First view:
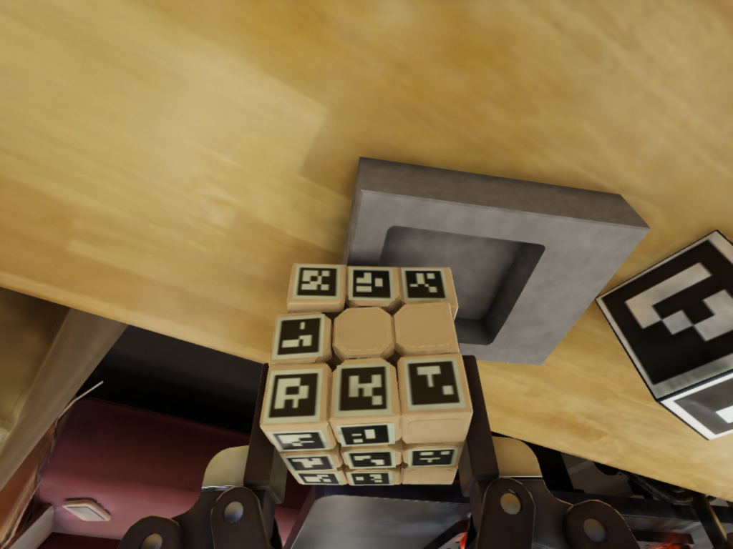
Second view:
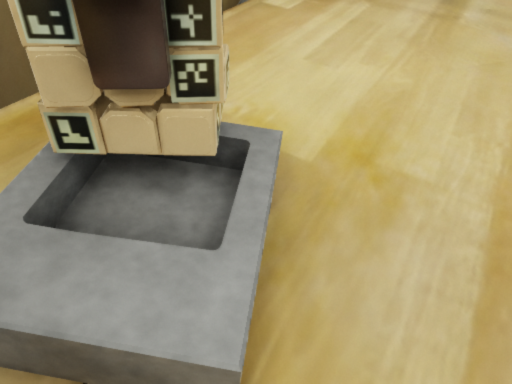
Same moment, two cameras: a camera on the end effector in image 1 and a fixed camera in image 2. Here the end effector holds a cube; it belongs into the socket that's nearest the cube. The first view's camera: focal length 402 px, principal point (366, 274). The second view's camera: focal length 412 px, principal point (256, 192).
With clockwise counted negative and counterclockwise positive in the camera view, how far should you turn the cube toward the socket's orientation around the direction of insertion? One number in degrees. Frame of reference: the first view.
-6.6°

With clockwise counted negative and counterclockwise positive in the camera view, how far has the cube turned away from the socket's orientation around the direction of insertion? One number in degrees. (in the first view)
+6.6°

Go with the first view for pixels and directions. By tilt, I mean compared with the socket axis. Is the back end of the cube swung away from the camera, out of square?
Yes

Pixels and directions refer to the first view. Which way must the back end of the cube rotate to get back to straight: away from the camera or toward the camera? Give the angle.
Toward the camera, 3.6°

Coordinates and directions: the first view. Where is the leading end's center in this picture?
(370, 312)

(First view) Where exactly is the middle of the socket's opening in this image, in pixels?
(447, 294)

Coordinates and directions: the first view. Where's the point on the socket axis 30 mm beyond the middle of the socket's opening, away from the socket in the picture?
(462, 356)

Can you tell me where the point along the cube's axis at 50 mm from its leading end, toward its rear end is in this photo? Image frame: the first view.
(373, 438)

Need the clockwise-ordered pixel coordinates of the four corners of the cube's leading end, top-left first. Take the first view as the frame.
(292, 260), (455, 264), (428, 352), (302, 350)

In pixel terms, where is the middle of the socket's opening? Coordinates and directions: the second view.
(152, 175)

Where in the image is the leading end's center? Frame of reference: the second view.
(151, 115)

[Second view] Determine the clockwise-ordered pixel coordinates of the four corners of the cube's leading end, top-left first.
(103, 81), (229, 85), (216, 161), (51, 155)

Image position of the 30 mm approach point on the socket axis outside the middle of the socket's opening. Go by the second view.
(144, 97)

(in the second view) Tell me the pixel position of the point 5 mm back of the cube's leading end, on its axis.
(150, 104)

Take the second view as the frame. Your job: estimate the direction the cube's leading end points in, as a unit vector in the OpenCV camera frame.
[-0.02, 0.76, 0.65]

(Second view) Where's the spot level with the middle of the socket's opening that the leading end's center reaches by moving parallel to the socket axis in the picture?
(152, 125)

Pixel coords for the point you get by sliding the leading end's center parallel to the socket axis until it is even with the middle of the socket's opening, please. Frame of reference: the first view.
(369, 303)

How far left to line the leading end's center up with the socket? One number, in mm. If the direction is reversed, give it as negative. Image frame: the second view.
+1.8
